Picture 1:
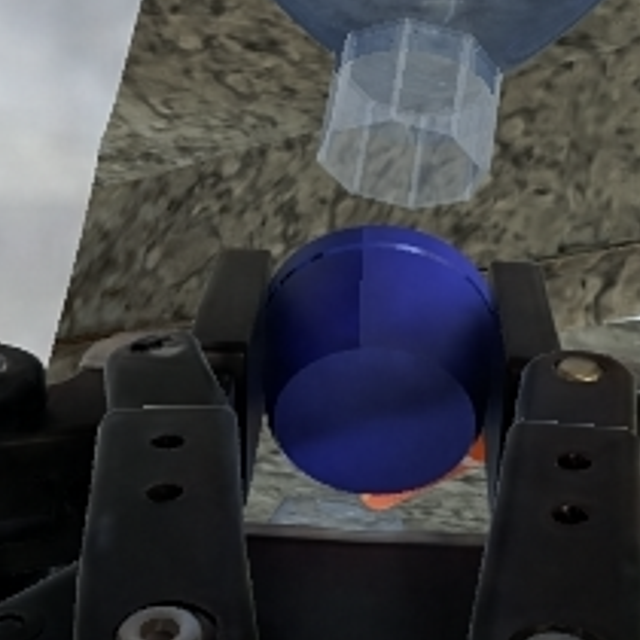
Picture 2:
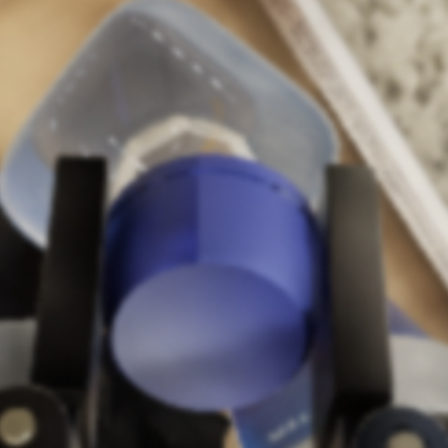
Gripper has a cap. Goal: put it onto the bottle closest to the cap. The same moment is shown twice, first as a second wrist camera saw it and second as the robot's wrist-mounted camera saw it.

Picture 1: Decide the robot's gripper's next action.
Tilt the cap's rear end 4 degrees to the left and 26 degrees further from the camera, pivoting on its leading end. Move the cap 2.8 mm further from the camera. Then slide it straight on.

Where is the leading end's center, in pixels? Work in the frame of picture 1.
(379, 315)

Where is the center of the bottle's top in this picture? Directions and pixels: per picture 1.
(401, 164)

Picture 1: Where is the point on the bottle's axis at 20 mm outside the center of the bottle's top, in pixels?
(382, 284)

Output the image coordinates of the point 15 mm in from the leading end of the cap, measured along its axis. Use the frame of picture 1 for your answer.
(375, 389)

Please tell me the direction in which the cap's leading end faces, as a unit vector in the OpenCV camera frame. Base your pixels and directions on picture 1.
[0.02, -0.59, 0.81]

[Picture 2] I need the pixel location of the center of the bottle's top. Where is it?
(194, 199)

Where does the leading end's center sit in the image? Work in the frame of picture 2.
(210, 243)

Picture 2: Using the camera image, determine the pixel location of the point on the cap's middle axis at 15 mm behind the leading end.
(209, 308)

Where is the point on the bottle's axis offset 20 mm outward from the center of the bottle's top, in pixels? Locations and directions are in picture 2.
(209, 217)

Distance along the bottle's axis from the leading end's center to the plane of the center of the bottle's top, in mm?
26.1 mm

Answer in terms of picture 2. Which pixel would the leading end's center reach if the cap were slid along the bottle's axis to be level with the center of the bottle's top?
(191, 216)

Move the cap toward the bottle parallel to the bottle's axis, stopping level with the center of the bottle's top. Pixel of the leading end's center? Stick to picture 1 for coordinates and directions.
(405, 154)

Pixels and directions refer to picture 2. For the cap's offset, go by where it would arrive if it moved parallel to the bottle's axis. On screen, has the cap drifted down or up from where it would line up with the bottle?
Down

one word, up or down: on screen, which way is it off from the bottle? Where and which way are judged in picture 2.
down
